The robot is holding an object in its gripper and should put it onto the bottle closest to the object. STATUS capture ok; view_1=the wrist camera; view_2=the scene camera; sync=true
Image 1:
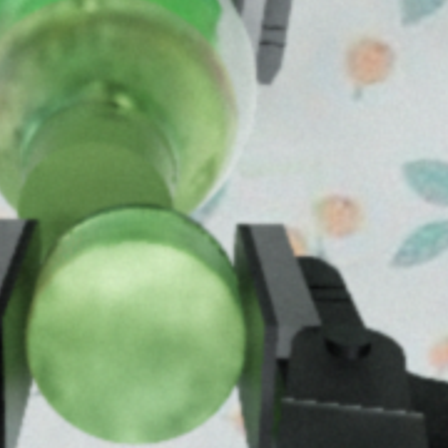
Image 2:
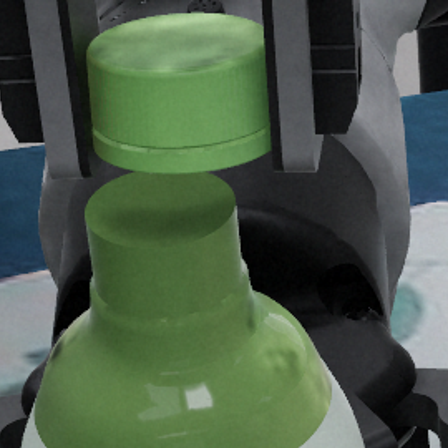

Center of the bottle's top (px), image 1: (95, 214)
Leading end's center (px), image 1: (137, 300)
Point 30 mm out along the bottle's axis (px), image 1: (83, 315)
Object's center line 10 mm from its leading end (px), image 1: (136, 326)
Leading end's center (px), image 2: (188, 140)
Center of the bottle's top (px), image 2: (160, 206)
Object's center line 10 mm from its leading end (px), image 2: (183, 81)
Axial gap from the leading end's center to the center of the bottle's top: 16.2 mm
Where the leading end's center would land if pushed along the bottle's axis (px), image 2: (198, 224)
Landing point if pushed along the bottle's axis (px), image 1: (138, 248)
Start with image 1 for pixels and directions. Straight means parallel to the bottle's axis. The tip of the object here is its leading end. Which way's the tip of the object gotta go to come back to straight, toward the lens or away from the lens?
Toward
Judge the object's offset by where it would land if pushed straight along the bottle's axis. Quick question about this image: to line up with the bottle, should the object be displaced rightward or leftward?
It should be displaced leftward.
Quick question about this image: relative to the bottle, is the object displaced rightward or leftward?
It's displaced rightward.
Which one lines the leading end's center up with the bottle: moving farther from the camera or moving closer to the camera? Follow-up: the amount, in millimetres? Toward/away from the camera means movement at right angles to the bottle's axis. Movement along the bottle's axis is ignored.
5.5 mm closer
